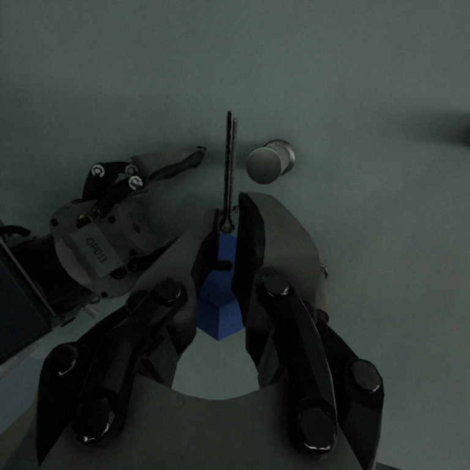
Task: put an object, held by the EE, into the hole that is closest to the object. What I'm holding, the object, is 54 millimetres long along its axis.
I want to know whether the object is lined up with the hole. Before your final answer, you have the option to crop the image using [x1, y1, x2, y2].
[160, 160, 310, 310]
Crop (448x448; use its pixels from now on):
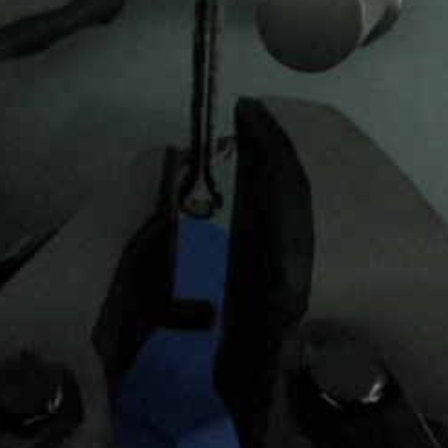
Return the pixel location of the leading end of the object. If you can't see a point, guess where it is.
(199, 216)
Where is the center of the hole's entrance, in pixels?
(186, 314)
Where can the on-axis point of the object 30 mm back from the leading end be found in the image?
(207, 41)
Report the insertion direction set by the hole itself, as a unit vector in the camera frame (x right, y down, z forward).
[-0.06, 0.65, 0.76]
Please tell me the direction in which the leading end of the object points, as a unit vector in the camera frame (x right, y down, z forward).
[-0.06, 0.79, 0.60]
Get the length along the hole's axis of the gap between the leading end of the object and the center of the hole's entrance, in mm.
32 mm
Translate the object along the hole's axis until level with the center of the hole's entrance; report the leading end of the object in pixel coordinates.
(193, 328)
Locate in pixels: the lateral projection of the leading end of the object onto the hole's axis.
(190, 202)
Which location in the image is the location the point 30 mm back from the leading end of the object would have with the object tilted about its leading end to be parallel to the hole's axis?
(206, 67)
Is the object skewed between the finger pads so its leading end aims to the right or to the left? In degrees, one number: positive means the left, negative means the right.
+1
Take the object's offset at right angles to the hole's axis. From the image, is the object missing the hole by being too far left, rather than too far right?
No
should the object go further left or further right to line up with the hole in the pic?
further left
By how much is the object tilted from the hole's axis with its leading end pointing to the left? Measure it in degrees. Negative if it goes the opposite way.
0
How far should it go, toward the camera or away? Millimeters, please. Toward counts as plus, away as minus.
-3 mm
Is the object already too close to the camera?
Yes
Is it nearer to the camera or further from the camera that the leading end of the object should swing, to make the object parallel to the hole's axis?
further
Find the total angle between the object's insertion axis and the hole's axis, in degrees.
12 degrees
